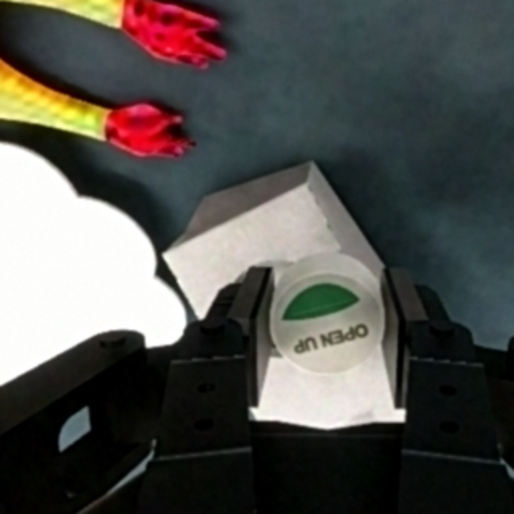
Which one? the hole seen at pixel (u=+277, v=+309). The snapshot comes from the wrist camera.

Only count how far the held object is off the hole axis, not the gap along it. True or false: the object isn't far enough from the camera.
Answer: True

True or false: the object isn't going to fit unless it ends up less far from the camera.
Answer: False

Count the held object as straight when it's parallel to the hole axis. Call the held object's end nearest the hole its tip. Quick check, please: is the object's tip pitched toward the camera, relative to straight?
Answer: Yes

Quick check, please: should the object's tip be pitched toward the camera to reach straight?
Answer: No

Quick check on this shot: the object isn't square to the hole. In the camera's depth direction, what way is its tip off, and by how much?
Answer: Toward the camera, 4°

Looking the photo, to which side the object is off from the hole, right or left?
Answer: Right

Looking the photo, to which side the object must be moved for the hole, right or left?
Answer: Left
